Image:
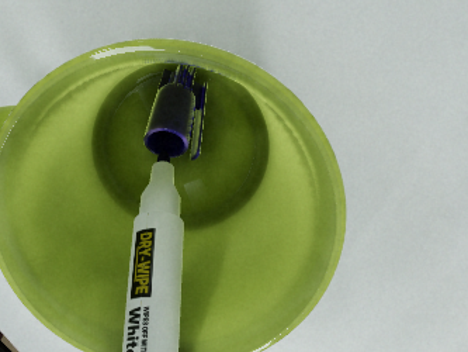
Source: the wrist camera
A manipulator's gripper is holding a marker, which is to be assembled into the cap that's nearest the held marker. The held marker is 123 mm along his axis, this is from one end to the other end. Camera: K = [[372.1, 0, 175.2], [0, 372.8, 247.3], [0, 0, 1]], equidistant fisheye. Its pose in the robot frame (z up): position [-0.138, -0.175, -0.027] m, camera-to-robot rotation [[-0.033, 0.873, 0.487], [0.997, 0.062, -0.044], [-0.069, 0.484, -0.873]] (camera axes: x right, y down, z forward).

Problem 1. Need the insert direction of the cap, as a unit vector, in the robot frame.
[-0.58, 0.07, -0.81]

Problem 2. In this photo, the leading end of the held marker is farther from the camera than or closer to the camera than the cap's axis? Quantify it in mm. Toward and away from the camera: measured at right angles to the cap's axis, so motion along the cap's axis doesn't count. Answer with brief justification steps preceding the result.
Leading end at (164, 150), cap at (165, 144)
Gap along the axis ≈ 1.6 mm
Pushed straight in, it lands at (165, 147)
Its miss has a component of 3.1 px farther from the camera
Scale that way ≈ 1.86 px/mm
Offset = 3.1 / 1.86 = 1.7 mm
Answer: farther, 1.7 mm

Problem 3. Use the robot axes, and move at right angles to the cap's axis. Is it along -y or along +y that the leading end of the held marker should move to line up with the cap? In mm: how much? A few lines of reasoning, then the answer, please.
Move right ≈ 0.0 mm, along [0.19, 0.98, -0.04]
Move farther from the camera ≈ -1.7 mm, along [0.79, -0.17, -0.59]
y: 0.0 × 0.98 + -1.7 × -0.17 = 0.3 mm
Answer: +y, 0.3 mm

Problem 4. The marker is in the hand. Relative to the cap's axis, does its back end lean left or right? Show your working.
Leading end at (164, 150)
50 mm back along its center line: (154, 291)
If it were straight, that would be at (135, 289)
The difference has a component of 19.0 px right
At about 3.58 px/mm, that's 19.0 / 3.58 = 5.3 mm
Its back end leans asin(5.3 / 50) = 6° that way, so its leading end points left
Answer: right

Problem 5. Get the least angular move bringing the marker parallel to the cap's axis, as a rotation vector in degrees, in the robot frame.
[5, 0, -4]

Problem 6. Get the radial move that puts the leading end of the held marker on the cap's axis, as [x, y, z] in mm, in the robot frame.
[-1.3, 0.3, 1.0]
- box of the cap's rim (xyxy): [146, 130, 184, 156]
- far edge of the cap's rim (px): (163, 155)
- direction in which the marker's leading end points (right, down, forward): [0.04, -0.91, 0.42]
